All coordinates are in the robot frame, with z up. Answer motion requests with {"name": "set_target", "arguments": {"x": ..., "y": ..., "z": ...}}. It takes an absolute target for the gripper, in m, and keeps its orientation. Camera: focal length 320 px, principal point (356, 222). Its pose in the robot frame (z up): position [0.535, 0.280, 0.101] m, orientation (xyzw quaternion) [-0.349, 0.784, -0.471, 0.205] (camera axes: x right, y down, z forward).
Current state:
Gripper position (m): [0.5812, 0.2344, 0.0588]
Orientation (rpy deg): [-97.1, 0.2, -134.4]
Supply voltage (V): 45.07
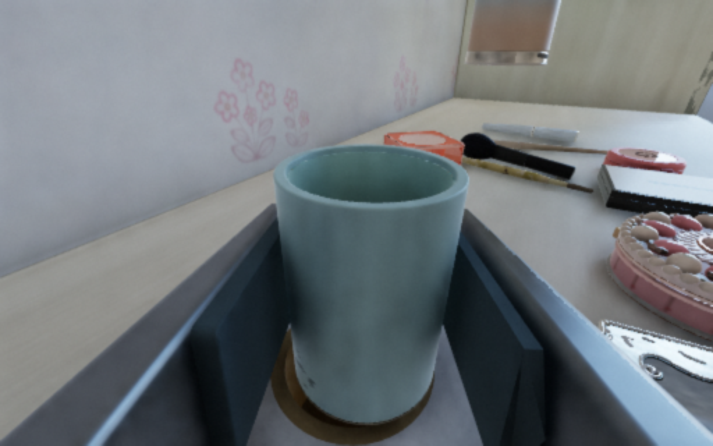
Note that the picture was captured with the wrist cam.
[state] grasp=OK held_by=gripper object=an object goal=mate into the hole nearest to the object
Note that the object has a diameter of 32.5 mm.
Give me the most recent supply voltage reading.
45.07 V
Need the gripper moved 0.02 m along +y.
{"name": "set_target", "arguments": {"x": 0.5812, "y": 0.2544, "z": 0.0588}}
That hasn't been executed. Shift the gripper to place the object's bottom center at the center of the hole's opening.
{"name": "set_target", "arguments": {"x": 0.5846, "y": 0.2350, "z": 0.0562}}
